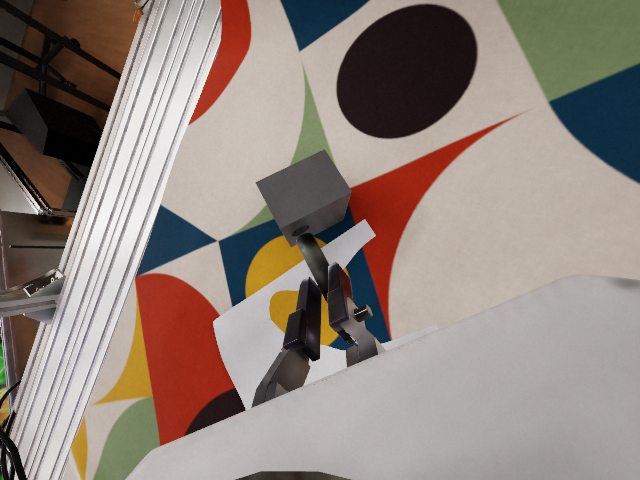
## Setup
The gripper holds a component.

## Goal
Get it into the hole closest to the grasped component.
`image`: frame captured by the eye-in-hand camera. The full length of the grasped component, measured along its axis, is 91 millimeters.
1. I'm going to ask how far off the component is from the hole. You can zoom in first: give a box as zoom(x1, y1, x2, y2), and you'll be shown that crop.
zoom(270, 190, 370, 290)
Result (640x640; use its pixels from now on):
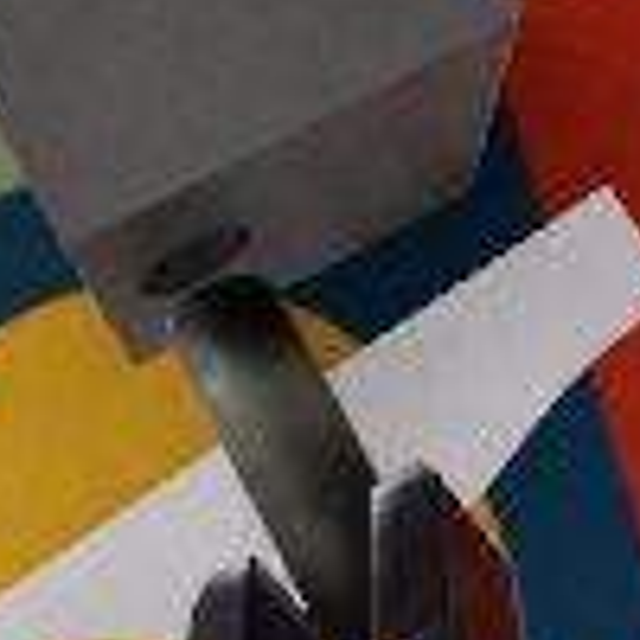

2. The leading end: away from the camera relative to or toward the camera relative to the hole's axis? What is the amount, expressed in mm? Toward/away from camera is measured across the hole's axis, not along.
Can't tell exactly from this view: probably between 3.0 mm toward and 9.0 mm away. I'd look again from closer, or from another side.

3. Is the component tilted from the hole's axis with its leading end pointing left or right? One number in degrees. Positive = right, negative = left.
1

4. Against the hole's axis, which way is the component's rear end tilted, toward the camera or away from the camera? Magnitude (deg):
2 degrees away

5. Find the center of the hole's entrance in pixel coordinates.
[195, 262]

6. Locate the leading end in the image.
[207, 286]

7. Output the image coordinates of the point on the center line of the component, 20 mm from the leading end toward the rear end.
[280, 424]

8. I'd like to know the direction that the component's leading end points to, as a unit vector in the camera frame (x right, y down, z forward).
[-0.47, -0.86, 0.20]

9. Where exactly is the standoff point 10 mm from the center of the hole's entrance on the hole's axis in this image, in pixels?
[233, 329]

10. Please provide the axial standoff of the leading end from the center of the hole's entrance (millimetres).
3.0

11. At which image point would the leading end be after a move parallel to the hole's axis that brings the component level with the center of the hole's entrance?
[196, 266]

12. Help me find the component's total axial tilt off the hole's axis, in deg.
2
